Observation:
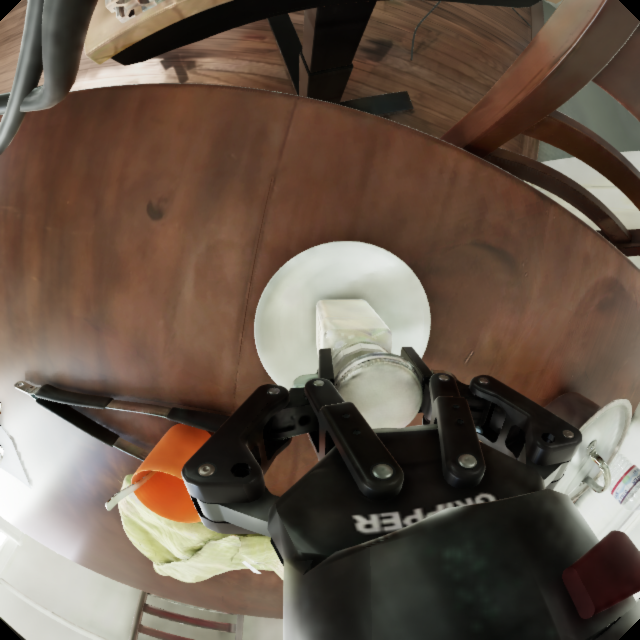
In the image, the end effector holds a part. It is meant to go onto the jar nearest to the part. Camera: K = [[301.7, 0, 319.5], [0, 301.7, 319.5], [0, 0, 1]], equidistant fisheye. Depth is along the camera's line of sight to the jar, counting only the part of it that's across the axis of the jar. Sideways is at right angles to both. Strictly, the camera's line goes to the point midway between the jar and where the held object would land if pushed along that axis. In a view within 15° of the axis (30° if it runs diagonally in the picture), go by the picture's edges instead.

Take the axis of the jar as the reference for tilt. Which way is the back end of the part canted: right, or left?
It's canted left.

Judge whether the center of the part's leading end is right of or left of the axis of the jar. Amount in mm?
Right, 3 mm

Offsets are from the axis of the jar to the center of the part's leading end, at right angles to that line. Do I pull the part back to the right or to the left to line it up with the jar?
left
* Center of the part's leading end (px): (375, 392)
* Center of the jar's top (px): (364, 380)
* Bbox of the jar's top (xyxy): [328, 348, 397, 409]
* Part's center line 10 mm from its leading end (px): (379, 404)
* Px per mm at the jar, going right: 1.9
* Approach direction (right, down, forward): [-0.06, -0.31, 0.95]
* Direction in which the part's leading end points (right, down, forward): [0.00, -0.32, 0.95]
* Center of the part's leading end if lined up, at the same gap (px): (370, 397)
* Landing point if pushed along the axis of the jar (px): (368, 375)
